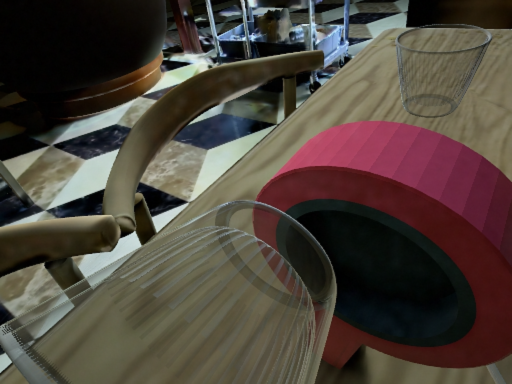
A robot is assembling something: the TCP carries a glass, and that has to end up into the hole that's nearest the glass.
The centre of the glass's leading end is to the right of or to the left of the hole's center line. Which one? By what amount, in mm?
left, 32.2 mm
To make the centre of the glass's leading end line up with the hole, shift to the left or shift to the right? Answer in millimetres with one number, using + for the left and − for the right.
-32.2
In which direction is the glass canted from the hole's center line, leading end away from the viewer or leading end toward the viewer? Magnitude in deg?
away, 2 degrees
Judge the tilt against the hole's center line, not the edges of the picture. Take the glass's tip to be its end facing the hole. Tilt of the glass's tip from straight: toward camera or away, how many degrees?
Away, 2°
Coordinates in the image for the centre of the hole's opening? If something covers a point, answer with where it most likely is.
(359, 278)
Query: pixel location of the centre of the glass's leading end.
(273, 254)
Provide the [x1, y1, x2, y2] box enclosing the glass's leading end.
[220, 198, 337, 304]
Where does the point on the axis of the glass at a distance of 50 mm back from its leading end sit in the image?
(187, 360)
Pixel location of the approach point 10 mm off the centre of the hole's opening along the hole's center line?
(348, 298)
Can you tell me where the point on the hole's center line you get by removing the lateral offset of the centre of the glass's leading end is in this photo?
(348, 298)
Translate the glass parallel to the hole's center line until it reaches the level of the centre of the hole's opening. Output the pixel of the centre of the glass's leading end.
(287, 237)
